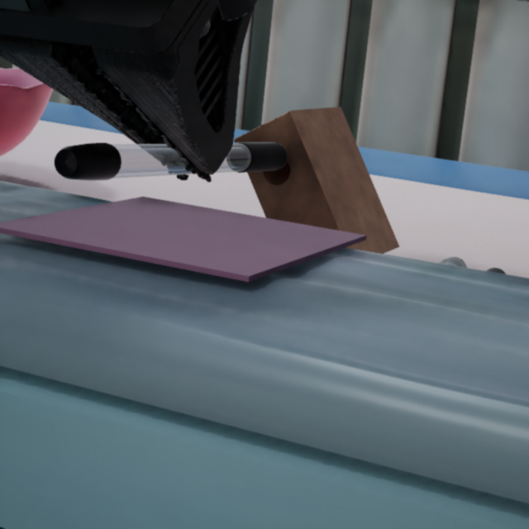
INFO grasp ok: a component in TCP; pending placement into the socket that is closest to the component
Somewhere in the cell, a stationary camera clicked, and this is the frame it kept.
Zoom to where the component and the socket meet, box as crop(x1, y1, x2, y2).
crop(210, 100, 310, 200)
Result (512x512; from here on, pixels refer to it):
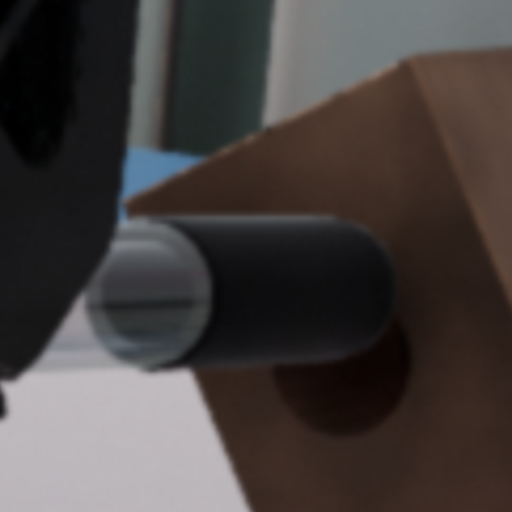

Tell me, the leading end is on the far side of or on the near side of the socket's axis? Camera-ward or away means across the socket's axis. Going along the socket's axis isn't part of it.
near side

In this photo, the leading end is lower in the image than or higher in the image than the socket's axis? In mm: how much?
higher, 4.7 mm

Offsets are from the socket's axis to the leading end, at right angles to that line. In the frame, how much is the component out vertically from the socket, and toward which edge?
4.7 mm, toward the top edge
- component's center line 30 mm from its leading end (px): [138, 294]
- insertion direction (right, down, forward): [0.43, -0.14, 0.89]
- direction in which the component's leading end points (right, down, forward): [0.43, -0.09, 0.90]
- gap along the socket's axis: 1.1 mm
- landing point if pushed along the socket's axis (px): [349, 287]
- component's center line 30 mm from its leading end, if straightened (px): [138, 319]
